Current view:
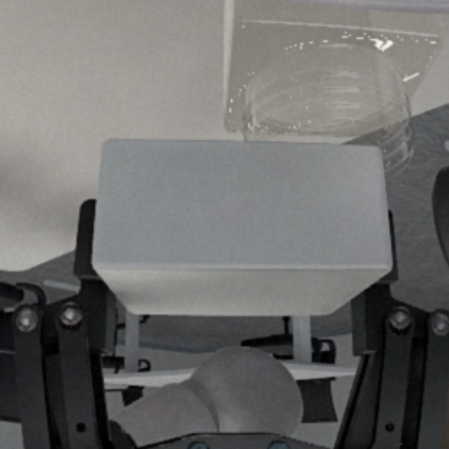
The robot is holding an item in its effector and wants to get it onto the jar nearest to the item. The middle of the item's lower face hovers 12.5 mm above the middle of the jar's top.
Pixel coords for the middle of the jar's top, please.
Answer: (331, 162)
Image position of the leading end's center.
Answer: (236, 192)
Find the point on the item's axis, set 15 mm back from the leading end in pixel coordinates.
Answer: (236, 252)
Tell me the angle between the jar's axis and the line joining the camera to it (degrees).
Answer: 64.3
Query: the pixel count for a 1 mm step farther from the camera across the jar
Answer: 1.6
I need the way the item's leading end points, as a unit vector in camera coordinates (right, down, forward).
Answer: [-0.01, -0.95, 0.32]
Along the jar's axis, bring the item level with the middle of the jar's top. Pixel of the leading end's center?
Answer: (235, 147)
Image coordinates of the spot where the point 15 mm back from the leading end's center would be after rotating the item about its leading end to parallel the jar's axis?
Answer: (236, 251)
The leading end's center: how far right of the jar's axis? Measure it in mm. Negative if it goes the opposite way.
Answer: -24.7
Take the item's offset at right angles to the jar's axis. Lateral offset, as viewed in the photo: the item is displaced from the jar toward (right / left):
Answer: Left
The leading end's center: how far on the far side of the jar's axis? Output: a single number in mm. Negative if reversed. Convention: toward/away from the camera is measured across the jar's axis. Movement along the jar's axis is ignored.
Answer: -11.3
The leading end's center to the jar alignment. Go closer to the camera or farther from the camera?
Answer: farther
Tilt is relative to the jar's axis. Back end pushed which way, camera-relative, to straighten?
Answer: Toward the camera.
